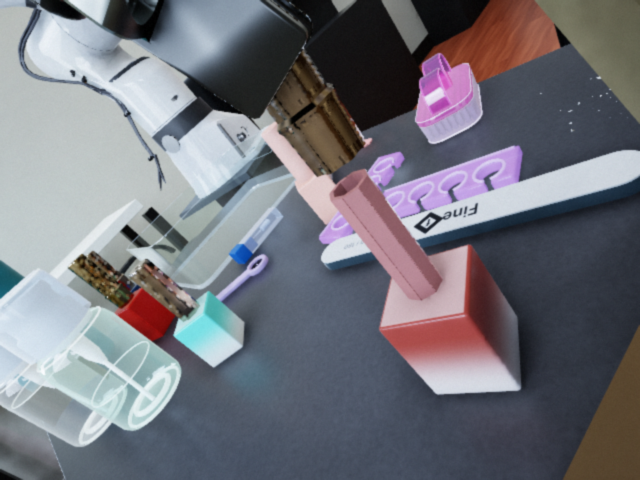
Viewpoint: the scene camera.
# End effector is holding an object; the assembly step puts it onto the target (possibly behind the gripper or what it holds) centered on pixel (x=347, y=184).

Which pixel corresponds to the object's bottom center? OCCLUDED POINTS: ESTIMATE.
[339, 156]
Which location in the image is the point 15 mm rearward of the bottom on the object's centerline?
[307, 110]
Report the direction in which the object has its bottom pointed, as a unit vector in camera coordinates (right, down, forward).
[0.58, 0.70, 0.42]
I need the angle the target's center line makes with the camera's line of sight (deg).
69
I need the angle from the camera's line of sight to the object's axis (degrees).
73
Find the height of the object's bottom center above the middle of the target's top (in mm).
7.9
